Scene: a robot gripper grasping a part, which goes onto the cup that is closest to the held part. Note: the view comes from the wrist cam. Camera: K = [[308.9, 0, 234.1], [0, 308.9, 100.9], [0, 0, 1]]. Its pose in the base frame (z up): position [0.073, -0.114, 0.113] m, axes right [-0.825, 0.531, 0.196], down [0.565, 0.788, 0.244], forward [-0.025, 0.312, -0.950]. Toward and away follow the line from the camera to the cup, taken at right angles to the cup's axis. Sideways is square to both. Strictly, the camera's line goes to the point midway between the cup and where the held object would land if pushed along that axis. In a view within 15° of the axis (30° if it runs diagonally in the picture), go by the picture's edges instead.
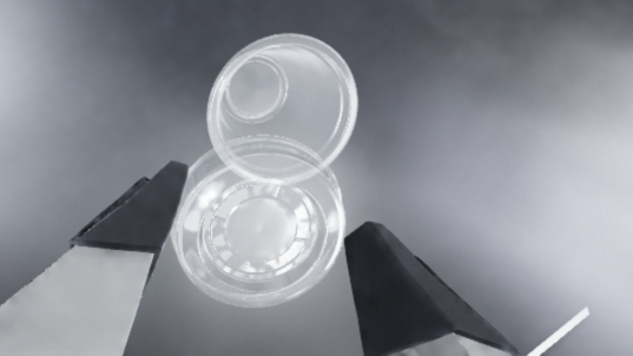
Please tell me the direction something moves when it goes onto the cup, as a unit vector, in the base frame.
[0.00, 0.00, -1.00]
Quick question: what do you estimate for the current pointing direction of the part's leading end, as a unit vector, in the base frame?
[-0.07, 0.09, -0.99]
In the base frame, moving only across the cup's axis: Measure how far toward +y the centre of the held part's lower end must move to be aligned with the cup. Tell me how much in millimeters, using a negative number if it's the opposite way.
-17
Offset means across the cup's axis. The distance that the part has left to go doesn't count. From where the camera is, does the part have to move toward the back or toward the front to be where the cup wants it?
front
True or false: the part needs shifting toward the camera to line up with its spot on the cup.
True
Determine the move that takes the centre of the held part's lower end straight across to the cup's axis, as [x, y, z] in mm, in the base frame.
[-22.7, -17.5, 0.0]
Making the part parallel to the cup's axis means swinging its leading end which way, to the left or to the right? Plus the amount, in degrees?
left, 3.8°
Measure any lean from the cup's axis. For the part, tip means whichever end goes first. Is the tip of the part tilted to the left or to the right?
The tip is tilted to the right.
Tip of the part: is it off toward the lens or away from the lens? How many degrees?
Away from the lens, 5.3°
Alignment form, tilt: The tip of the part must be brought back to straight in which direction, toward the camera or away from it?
The tip must be brought back 5.3° toward the camera.
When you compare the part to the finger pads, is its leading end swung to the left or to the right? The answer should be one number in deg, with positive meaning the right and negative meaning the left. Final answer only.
0.1
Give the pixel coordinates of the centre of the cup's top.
[287, 115]
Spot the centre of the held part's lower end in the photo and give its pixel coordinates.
[257, 219]
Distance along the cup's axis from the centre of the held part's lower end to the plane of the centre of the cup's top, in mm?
6 mm
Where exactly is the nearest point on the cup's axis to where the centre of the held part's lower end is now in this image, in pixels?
[296, 122]
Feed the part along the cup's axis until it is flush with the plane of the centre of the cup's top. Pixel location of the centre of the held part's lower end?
[251, 205]
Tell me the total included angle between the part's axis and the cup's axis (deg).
6.5°
